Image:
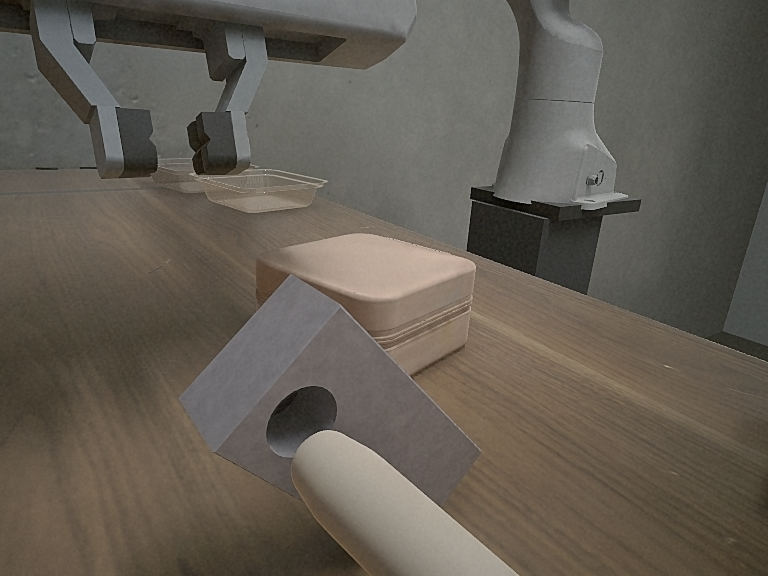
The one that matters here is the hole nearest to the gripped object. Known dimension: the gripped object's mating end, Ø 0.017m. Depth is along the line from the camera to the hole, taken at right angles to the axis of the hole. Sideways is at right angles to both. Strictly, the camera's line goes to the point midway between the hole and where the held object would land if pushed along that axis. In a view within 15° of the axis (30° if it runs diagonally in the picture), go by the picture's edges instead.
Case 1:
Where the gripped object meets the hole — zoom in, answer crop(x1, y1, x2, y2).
crop(210, 296, 490, 576)
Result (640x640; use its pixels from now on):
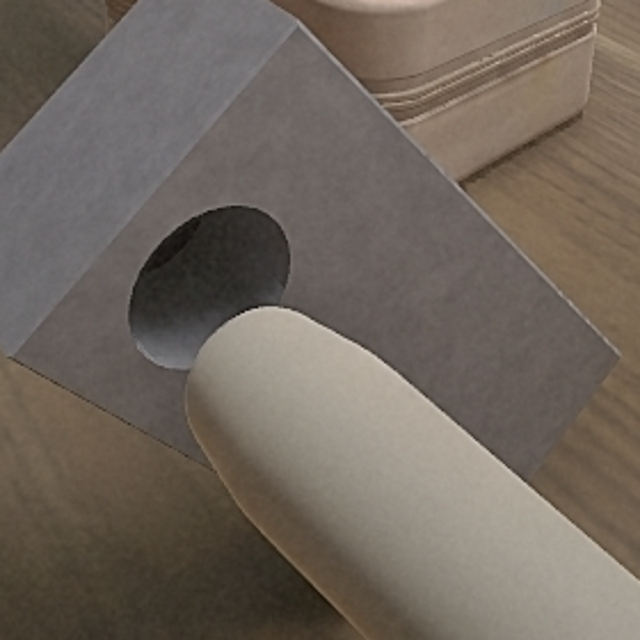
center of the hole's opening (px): [213, 288]
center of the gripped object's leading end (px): [240, 366]
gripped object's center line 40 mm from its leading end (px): [520, 628]
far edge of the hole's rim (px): [255, 335]
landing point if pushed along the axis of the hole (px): [201, 322]
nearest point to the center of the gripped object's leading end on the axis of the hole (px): [253, 330]

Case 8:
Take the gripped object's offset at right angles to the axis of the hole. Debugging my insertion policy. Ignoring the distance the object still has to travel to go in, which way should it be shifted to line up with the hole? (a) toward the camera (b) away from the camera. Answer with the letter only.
a

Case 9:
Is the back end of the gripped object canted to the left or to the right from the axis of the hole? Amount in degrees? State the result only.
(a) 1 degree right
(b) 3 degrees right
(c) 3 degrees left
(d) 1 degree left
b

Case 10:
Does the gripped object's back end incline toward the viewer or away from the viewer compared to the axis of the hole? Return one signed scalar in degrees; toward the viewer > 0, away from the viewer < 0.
+5

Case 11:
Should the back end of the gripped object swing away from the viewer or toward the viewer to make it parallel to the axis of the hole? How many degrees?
away, 5 degrees

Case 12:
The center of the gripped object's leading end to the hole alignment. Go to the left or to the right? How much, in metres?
right, 0.0031 m
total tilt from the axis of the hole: 6 degrees
